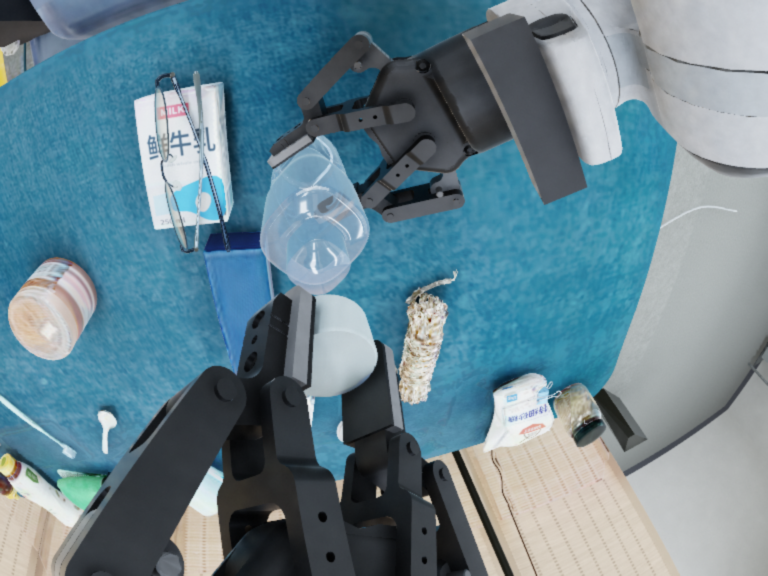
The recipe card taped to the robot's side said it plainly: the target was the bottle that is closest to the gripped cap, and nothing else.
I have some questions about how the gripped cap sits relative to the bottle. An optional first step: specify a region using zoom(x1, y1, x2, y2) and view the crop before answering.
zoom(200, 170, 420, 390)
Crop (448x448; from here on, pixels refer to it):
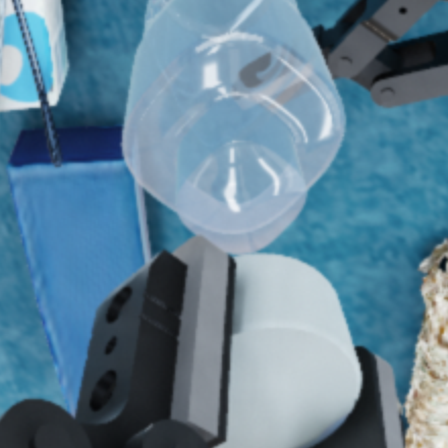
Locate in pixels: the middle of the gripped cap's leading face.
(252, 329)
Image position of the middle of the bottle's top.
(241, 200)
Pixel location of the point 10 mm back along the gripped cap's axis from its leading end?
(258, 366)
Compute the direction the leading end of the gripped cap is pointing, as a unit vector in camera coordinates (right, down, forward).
[-0.24, -0.57, 0.79]
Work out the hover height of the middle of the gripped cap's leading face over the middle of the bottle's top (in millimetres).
33.4
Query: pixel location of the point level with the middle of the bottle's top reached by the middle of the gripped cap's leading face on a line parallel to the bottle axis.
(237, 230)
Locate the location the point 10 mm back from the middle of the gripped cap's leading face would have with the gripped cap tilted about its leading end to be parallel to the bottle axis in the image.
(257, 366)
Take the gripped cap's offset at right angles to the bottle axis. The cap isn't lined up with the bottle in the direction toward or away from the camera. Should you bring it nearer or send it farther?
Nearer
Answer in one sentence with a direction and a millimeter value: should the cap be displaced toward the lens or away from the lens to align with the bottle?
It should be displaced 7.5 mm toward the lens.
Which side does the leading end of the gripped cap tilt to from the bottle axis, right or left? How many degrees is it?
1° left
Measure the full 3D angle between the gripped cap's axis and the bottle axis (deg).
1
